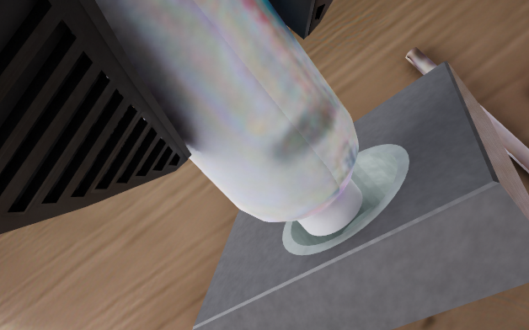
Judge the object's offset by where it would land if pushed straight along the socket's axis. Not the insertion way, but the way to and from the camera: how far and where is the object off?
10 mm too close to the camera
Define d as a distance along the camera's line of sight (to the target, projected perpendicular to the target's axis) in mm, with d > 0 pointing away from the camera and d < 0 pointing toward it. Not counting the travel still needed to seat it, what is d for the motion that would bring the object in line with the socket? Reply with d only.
10
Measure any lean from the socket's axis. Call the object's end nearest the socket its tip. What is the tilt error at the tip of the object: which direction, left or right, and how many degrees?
Left, 2.3°
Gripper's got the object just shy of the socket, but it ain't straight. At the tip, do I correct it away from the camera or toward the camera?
Toward
